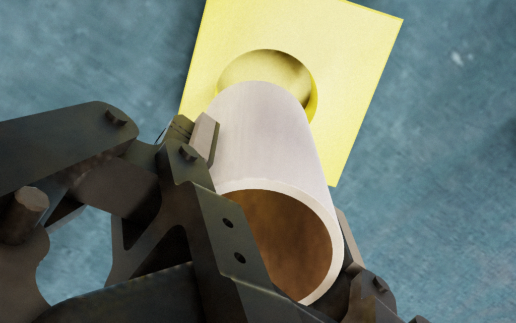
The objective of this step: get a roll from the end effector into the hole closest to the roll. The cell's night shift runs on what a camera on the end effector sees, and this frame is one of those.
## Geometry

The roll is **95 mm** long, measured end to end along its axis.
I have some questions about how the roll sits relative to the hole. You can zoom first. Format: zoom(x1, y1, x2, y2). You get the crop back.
zoom(120, 0, 440, 320)
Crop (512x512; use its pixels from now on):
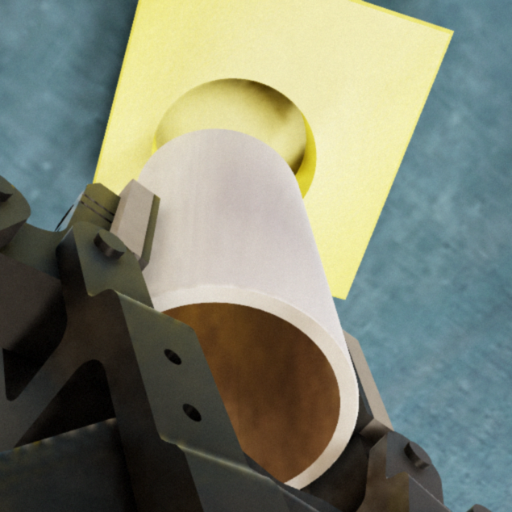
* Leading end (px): (218,207)
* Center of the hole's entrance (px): (234,158)
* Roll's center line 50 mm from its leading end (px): (218,286)
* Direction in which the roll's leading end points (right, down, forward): [0.00, -0.41, 0.91]
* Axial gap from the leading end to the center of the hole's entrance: 29.9 mm
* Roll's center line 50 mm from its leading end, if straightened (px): (224,279)
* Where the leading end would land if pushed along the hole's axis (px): (215,177)
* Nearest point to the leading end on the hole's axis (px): (239,186)
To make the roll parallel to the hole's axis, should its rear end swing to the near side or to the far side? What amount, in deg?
Near side, 2°
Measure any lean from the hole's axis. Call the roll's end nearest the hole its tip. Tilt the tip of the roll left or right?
Left
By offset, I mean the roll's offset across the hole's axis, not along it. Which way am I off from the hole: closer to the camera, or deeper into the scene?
Deeper into the scene.
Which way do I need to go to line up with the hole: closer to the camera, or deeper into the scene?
Closer to the camera.
